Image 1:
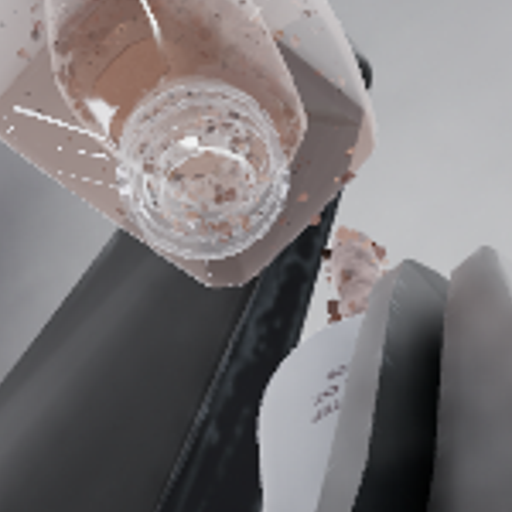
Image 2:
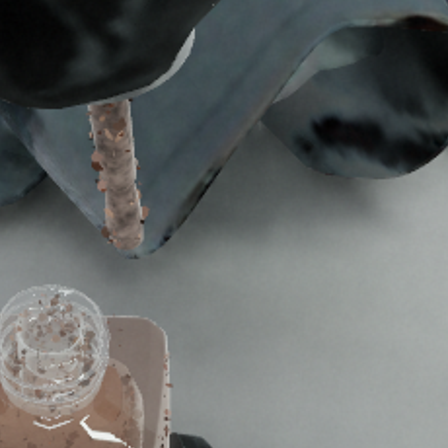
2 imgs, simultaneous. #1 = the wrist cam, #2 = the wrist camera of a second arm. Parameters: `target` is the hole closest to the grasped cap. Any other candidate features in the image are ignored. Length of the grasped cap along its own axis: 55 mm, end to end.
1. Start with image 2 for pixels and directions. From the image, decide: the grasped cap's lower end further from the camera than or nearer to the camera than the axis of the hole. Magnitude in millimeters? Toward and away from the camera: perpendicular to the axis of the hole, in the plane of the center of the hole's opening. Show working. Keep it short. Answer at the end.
Image 2: leading end at [124, 240], hole at [50, 324]
Image 1: leading end at [349, 244], hole at [208, 196]
Let g be the gap along the axis, d the offset away from image 2's camera, and s the offset to the right in image 2
s ≈ 7.0 mm
In image 2 it looks 8.2 mm out along the axis: 0.59 g + 0.81 d - 0.04 s = 8.2
In image 1 it looks 6.1 mm out along the axis: 0.46 g - 0.48 d + 0.75 s = 6.1
Solving: g = 7.3 mm, d = 5.2 mm
Answer: further, 5.2 mm
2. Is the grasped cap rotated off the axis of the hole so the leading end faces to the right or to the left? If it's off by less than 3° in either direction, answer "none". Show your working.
Leading end at [124, 240]
10 mm back along its center line: [114, 169]
If it were straight, that would be at [129, 167]
The difference has a component of 15.4 px to the left
At about 11.16 px/mm, that's 15.4 / 11.16 = 1.4 mm
Its tail end leans asin(1.4 / 10) = 8° that way, so its leading end points to the right
Answer: right
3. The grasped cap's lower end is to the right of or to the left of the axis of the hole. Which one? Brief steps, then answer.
Leading end at [124, 240], hole at [50, 324]
Gap along the axis ≈ 7.2 mm
Pushed straight in, it lands at [120, 286]
Its miss has a component of 69.2 px to the right
Scale that way ≈ 9.87 px/mm
Offset = 69.2 / 9.87 = 7.0 mm
Answer: right
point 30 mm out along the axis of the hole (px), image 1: [279, 422]
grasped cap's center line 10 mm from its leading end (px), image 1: [360, 306]
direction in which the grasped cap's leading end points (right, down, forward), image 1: [-0.19, -0.36, 0.92]
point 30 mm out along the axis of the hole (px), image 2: [47, 96]
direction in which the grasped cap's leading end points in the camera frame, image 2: [0.13, 0.56, 0.82]
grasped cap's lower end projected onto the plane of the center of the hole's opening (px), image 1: [329, 198]
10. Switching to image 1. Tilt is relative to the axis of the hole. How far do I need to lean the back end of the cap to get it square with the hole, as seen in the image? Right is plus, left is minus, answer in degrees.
5°
